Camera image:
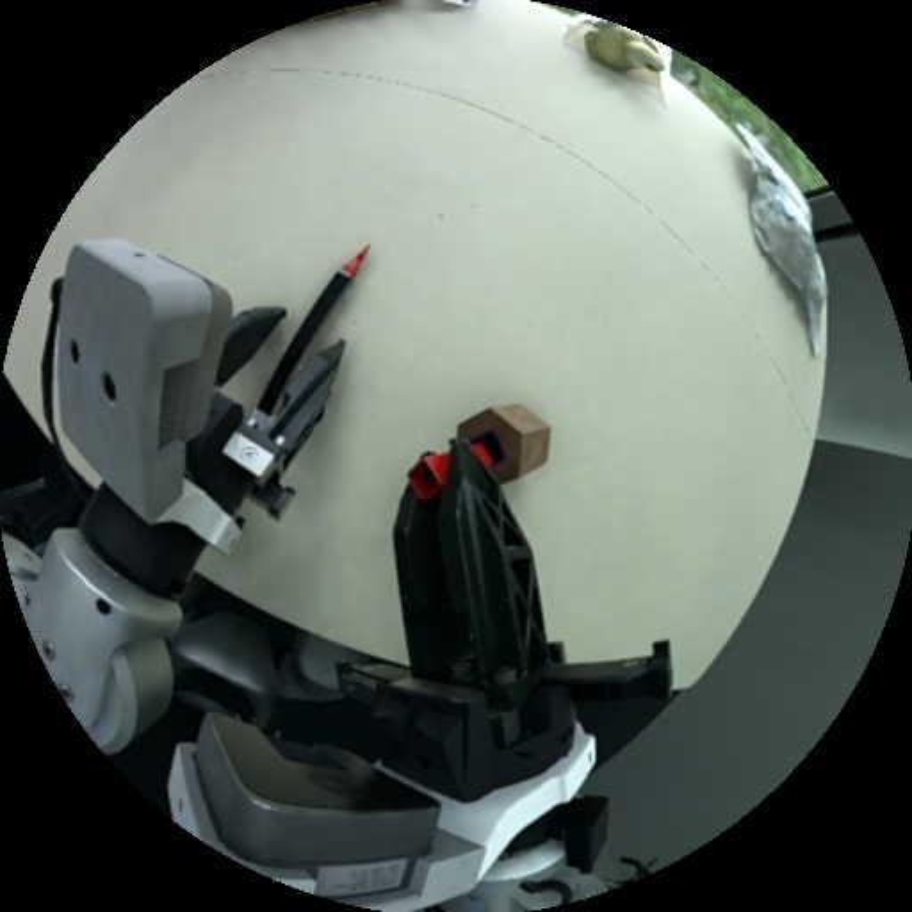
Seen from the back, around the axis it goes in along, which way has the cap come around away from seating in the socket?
Counterclockwise
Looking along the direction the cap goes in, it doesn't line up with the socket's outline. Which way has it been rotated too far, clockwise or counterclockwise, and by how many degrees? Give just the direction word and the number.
counterclockwise 11
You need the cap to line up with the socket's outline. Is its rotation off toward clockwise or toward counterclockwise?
It's off toward counterclockwise.
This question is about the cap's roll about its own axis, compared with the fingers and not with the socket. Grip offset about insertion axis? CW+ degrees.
-12°
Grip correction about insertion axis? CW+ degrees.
+12°
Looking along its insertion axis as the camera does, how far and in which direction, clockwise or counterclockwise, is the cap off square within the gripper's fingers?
It's 12° counterclockwise off square in the fingers.
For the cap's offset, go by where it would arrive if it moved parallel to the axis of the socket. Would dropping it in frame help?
No
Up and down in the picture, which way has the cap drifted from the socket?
Down
